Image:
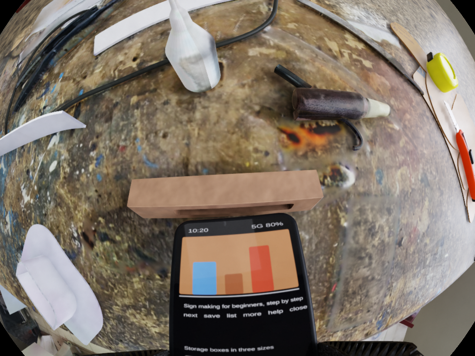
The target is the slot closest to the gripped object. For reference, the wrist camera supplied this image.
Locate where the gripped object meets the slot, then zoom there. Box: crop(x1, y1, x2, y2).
crop(120, 96, 380, 356)
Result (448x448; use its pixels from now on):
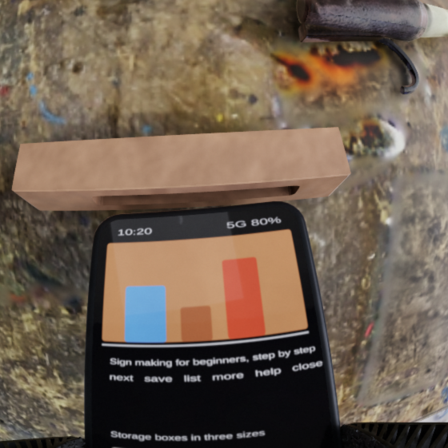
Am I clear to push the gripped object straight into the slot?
No. Swing the gripped object's back end 11° away from the camera, pivoting on its leading end. Roll it 4° clockwise, as seen from its back end. Shift the gripped object 2 mm towards the camera. Then slide it straight in.
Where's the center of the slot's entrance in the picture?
[195, 197]
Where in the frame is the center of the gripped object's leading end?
[197, 212]
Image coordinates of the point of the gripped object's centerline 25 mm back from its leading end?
[200, 272]
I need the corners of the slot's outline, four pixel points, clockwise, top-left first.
[89, 196], [301, 185], [294, 195], [97, 205]
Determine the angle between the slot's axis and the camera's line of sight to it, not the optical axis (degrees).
71
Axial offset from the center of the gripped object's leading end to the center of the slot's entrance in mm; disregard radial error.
6 mm
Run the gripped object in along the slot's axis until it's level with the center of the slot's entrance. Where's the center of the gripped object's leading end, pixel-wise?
[196, 198]
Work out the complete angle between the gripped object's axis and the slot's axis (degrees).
11
